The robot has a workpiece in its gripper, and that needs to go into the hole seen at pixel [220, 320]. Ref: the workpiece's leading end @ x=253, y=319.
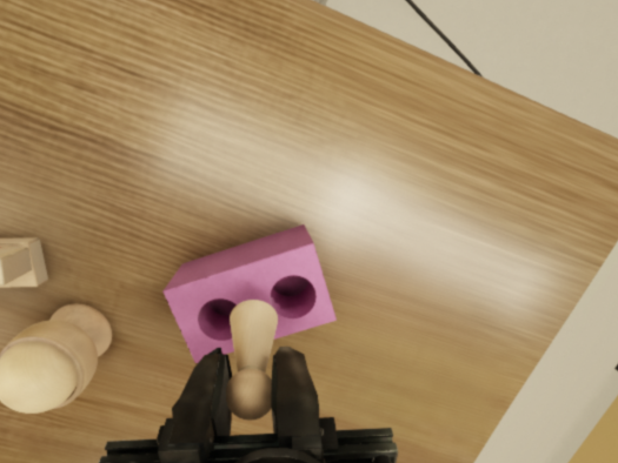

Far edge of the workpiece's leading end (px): x=250, y=337
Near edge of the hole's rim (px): x=224, y=299
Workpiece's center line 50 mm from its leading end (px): x=250, y=393
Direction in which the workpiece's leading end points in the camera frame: [-0.03, -0.56, 0.83]
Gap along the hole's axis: 16.9 mm
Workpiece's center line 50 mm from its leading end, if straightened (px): x=250, y=369
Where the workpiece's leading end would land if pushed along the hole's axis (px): x=254, y=306
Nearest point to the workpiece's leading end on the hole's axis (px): x=217, y=333
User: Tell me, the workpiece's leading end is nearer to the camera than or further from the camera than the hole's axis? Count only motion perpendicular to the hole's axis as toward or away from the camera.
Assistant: Nearer
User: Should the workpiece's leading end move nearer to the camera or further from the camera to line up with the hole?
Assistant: Further
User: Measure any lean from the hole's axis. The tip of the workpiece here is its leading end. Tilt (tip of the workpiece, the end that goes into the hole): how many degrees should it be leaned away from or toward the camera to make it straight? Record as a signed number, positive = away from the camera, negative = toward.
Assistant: 14°
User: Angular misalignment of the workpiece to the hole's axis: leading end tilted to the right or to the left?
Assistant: Left
